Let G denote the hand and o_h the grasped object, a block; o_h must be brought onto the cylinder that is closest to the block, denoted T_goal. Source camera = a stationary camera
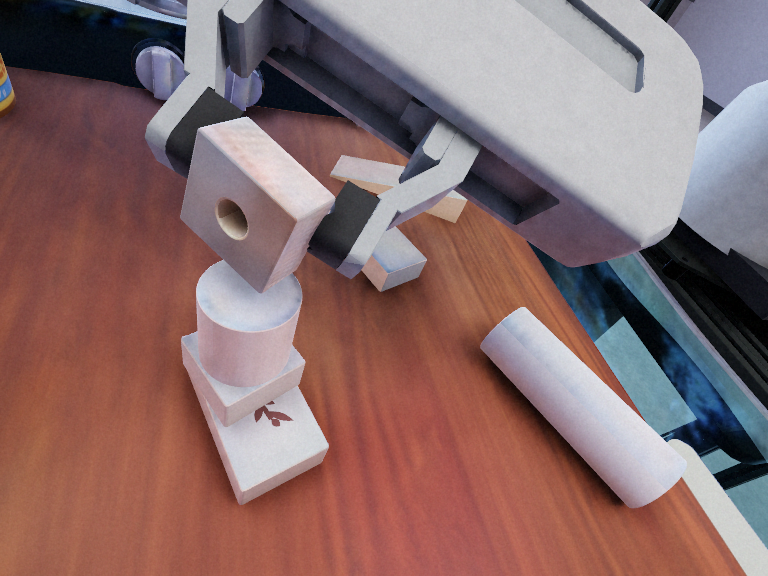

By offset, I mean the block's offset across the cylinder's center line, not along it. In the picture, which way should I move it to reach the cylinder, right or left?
right

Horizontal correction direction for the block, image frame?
right

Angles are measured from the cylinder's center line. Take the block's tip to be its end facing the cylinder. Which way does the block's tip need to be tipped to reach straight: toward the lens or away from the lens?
Toward the lens, by 6°.

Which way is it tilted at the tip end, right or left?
left

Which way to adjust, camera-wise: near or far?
Near.

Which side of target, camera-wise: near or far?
Far.

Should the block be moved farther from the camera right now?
No

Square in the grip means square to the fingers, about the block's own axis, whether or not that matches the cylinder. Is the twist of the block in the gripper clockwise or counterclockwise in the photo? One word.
clockwise
